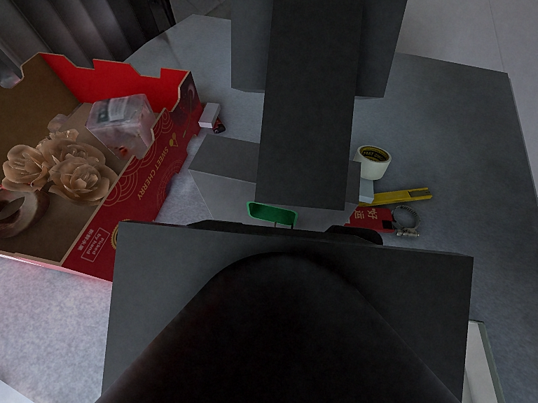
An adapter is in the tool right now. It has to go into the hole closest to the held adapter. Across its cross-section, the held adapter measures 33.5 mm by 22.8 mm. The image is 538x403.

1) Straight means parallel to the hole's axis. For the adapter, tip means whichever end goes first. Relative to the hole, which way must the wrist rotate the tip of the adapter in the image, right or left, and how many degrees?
Right, 7 degrees
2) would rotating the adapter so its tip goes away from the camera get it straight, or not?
yes
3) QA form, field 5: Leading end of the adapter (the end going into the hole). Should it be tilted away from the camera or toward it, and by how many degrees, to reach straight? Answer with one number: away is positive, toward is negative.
6°
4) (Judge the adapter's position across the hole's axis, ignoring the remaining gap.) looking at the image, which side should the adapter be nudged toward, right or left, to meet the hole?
left
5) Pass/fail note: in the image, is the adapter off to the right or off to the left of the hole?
Off to the right
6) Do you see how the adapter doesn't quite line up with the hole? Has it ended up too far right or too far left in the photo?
It's ended up too far right.
